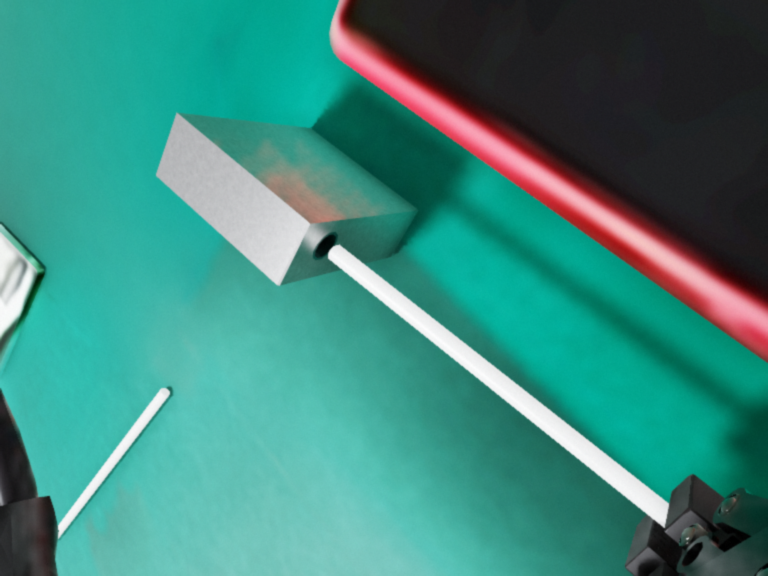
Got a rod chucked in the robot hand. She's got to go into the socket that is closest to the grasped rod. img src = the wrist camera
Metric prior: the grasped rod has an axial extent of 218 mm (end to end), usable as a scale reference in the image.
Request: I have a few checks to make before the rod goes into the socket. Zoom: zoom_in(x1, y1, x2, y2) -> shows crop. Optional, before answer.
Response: zoom_in(290, 200, 400, 310)
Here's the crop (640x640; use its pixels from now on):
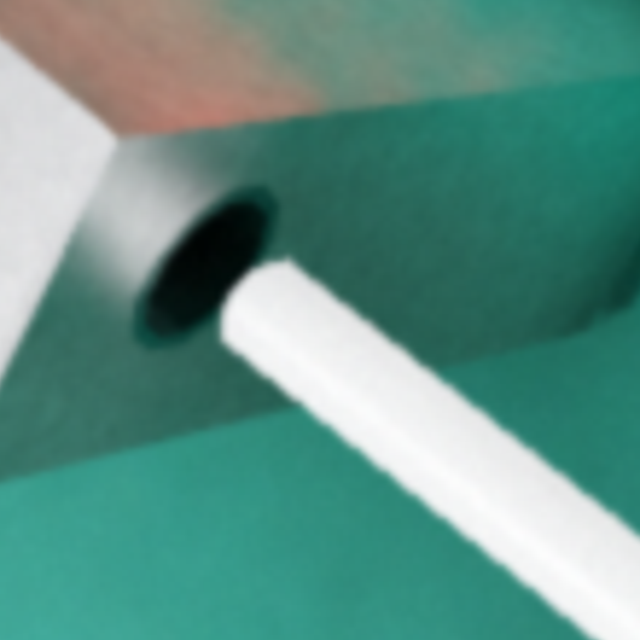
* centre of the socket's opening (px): (206, 268)
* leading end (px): (248, 295)
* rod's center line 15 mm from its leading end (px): (494, 490)
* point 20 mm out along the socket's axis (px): (532, 543)
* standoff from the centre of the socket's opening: 1 mm
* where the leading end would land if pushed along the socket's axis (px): (228, 278)

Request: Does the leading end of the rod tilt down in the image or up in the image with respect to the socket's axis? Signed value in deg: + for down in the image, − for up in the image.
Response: 1.4

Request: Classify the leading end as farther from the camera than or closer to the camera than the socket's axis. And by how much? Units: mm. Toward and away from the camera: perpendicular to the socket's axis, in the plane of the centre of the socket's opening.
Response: farther, 2 mm

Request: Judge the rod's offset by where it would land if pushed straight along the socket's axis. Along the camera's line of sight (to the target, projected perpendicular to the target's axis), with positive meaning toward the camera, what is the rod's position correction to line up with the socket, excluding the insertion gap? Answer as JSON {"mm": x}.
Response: {"mm": 2}
